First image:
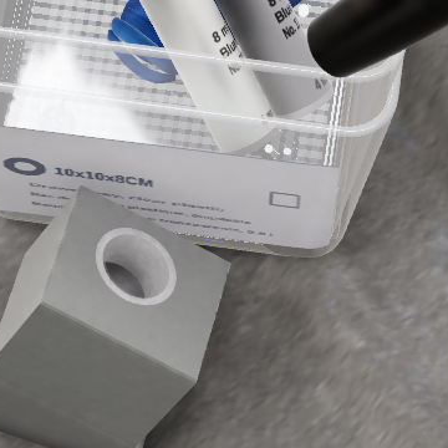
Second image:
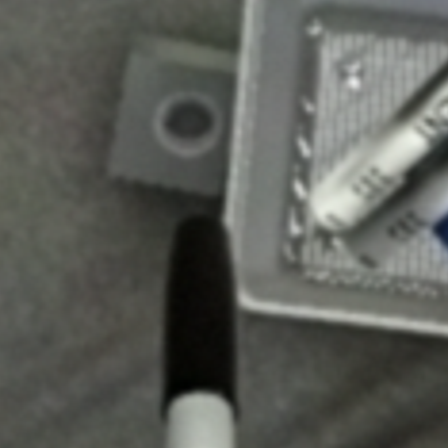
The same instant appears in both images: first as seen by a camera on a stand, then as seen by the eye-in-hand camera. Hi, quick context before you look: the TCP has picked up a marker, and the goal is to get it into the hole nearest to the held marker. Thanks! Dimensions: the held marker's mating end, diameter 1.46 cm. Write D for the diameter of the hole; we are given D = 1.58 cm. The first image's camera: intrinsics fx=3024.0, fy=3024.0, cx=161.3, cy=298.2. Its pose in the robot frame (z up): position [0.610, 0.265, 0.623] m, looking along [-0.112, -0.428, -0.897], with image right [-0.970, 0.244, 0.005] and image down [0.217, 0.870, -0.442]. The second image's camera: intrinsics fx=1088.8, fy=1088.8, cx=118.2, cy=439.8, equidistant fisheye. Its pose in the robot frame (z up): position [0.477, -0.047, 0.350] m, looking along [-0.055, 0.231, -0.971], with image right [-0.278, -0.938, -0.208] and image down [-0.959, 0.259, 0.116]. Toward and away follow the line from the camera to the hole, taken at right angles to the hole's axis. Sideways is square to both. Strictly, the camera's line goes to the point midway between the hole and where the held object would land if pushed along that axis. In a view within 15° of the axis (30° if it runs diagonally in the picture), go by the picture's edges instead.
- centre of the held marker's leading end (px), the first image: [326, 50]
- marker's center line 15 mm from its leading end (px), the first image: [383, 16]
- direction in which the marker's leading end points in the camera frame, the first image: [-0.69, 0.38, 0.62]
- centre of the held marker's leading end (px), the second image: [201, 234]
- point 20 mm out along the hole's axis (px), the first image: [177, 218]
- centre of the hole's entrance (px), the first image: [136, 266]
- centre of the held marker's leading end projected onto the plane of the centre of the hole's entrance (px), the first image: [146, 258]
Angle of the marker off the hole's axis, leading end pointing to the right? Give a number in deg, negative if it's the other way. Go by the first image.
-15.5
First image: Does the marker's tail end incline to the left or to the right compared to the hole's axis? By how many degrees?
right, 15.5°
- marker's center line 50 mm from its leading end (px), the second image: [200, 406]
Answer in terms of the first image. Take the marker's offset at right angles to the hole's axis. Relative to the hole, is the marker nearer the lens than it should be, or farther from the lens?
Farther
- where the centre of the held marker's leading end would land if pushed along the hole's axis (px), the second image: [198, 131]
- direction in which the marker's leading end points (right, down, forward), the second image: [0.06, -0.77, 0.64]
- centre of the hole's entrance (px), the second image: [188, 124]
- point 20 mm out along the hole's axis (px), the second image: [188, 144]
